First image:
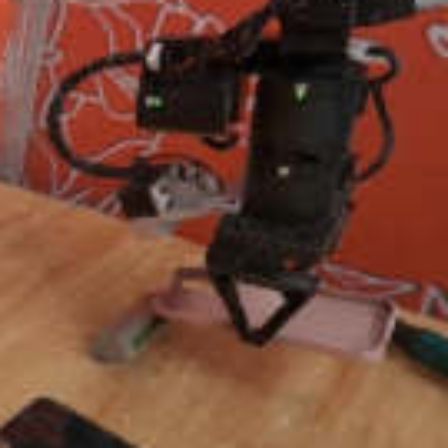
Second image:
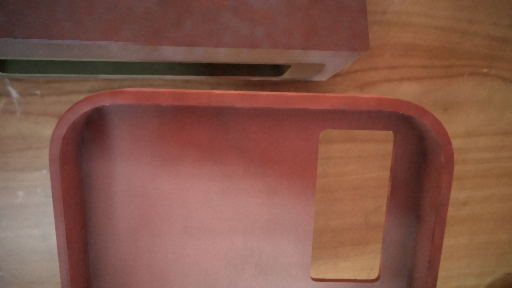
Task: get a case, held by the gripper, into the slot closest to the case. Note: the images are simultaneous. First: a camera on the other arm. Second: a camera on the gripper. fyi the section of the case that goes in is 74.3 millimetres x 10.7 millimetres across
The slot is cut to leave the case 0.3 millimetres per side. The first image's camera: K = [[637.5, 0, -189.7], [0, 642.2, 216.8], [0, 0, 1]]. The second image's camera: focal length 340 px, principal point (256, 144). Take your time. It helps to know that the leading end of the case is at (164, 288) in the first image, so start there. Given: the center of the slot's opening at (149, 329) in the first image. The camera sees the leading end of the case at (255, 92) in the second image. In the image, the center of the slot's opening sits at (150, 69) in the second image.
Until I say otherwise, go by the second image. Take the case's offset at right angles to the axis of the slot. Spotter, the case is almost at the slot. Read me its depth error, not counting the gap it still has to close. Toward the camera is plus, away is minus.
+29 mm

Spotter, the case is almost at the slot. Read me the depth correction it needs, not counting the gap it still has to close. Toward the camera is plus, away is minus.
-29 mm

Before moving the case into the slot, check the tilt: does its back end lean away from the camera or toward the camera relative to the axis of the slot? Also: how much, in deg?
Away, 17°

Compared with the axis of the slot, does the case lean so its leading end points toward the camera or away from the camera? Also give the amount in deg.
Toward, 17°

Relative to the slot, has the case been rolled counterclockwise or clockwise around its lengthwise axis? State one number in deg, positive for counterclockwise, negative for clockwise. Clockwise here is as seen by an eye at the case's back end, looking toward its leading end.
11
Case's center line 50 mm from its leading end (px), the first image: (228, 301)
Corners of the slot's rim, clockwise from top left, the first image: (130, 339), (163, 308), (166, 320), (134, 352)
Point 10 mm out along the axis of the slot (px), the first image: (160, 328)
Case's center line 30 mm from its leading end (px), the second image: (251, 238)
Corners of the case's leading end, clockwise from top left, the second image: (80, 89), (105, 86), (401, 94), (427, 98)
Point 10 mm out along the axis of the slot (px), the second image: (150, 106)
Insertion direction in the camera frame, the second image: [-0.05, -1.00, 0.09]
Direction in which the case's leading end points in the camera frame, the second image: [0.03, -0.98, -0.21]
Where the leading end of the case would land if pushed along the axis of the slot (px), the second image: (251, 23)
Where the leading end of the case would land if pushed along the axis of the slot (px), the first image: (149, 289)

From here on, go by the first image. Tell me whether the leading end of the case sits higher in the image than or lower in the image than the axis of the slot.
Higher

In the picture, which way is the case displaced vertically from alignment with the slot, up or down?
Up
